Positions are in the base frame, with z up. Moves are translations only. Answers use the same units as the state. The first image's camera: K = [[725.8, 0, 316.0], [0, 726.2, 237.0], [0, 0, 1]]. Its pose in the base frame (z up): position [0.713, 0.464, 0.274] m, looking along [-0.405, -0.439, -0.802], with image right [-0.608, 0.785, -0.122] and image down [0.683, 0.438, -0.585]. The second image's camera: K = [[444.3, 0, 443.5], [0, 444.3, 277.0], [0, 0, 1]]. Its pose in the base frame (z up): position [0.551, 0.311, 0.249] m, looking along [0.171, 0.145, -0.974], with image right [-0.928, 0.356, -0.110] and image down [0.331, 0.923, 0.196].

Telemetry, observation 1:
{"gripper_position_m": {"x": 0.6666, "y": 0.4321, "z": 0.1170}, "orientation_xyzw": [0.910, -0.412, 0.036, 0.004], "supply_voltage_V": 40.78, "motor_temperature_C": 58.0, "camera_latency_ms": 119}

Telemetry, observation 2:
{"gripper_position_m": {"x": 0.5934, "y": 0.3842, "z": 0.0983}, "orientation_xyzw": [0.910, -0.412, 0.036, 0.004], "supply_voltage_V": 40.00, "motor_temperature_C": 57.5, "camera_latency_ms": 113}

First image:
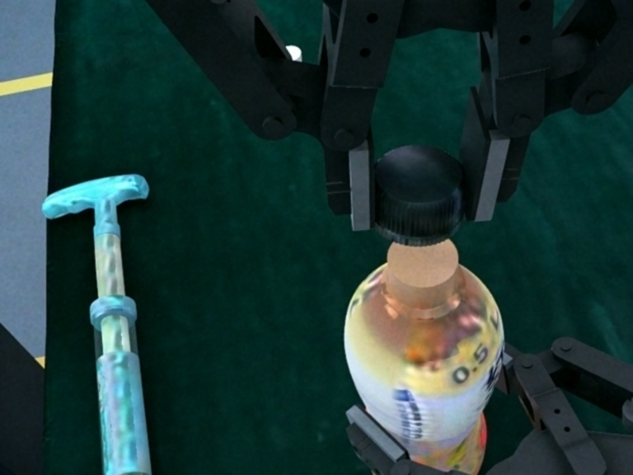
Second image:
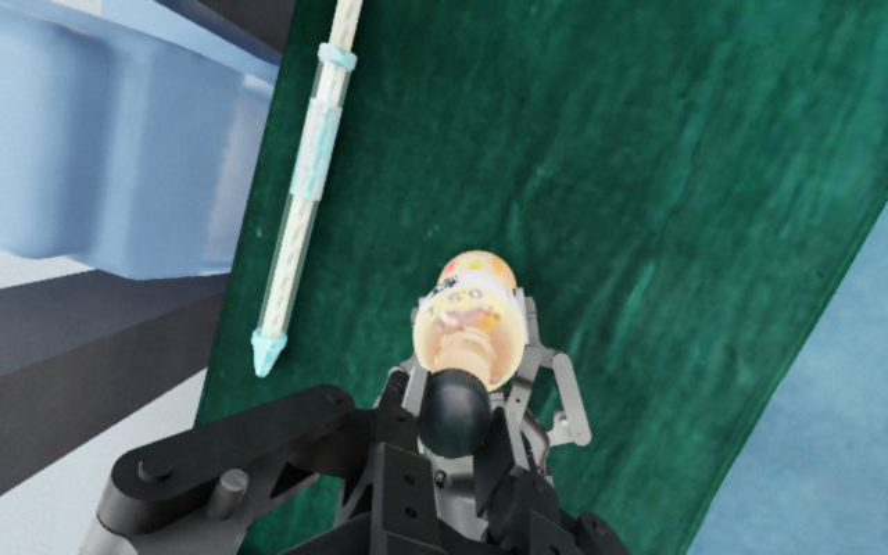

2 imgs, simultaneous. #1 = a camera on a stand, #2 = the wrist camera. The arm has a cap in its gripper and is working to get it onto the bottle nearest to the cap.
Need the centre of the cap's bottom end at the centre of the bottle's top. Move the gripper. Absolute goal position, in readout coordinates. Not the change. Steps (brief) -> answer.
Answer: Now at {"x": 0.5934, "y": 0.3842, "z": 0.0983}
Move by {"x": -0.0022, "y": 0.0008, "z": -0.0274}
x: 0.5934 - 0.0022 = 0.5912
y: 0.3842 + 0.0008 = 0.3850
z: 0.0983 - 0.0274 = 0.0709
Answer: {"x": 0.5912, "y": 0.3850, "z": 0.0709}
